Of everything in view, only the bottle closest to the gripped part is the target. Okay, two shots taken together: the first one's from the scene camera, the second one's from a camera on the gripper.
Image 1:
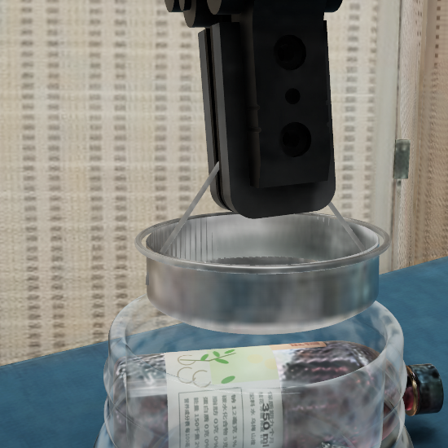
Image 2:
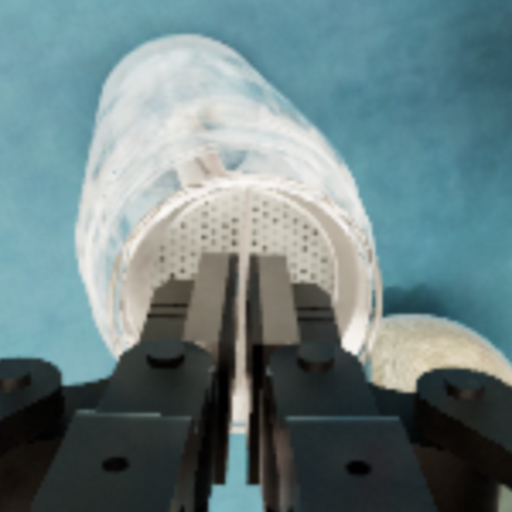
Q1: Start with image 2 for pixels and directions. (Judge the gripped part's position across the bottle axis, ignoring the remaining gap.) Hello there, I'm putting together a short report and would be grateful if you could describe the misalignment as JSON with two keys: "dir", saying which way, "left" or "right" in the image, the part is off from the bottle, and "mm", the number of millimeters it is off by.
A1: {"dir": "right", "mm": 1.0}
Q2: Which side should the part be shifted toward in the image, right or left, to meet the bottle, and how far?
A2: Left, 1.0 mm
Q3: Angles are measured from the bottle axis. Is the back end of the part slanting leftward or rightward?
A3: It slants leftward.
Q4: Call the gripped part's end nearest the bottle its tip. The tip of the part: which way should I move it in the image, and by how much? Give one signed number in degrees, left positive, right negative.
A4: 4°
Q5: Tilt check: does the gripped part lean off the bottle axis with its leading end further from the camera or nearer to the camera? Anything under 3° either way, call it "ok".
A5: ok
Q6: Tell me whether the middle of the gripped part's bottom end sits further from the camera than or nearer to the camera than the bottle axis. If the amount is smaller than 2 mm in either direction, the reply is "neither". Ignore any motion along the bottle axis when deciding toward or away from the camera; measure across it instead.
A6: neither
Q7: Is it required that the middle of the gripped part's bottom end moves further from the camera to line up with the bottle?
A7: yes
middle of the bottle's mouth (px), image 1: (257, 320)
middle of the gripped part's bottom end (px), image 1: (263, 300)
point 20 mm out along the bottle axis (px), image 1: (259, 225)
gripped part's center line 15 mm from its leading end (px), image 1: (263, 227)
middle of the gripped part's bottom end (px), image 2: (243, 281)
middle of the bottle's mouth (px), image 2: (236, 277)
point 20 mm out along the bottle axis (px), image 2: (249, 316)
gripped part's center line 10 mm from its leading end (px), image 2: (245, 299)
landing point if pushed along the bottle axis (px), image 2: (240, 273)
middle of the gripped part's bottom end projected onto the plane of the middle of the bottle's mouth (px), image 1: (262, 321)
